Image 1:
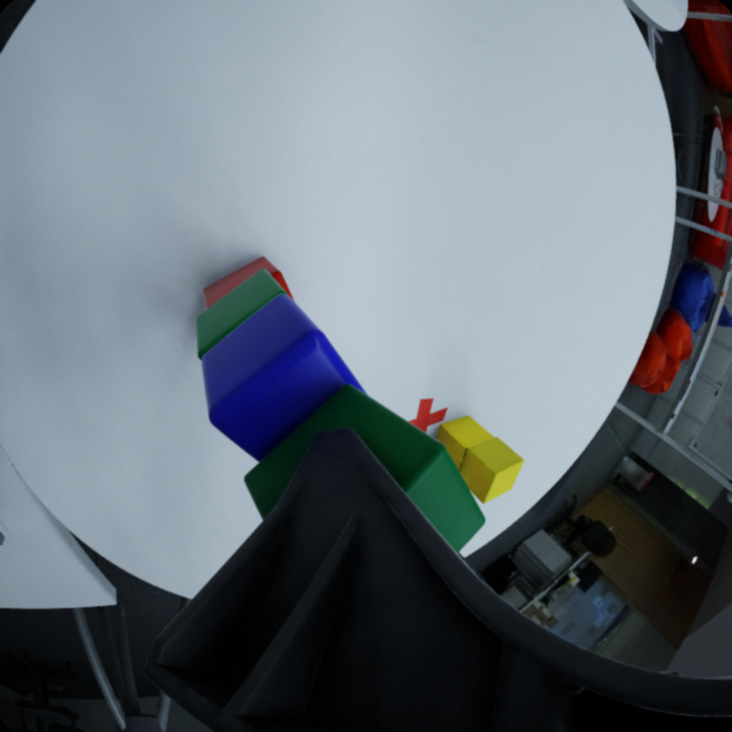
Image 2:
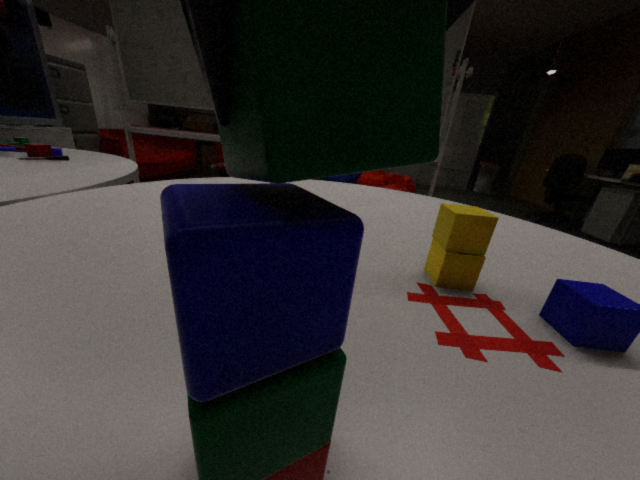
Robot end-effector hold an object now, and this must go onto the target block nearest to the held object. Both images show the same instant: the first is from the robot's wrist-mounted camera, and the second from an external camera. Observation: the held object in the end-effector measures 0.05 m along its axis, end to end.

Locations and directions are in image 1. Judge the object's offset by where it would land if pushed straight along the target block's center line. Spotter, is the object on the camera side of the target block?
No

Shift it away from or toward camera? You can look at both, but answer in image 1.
Toward

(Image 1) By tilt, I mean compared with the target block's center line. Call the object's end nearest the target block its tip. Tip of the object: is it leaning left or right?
Left.

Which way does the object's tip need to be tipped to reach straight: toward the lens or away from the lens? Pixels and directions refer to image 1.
Toward the lens, by 9°.

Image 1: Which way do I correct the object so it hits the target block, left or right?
left
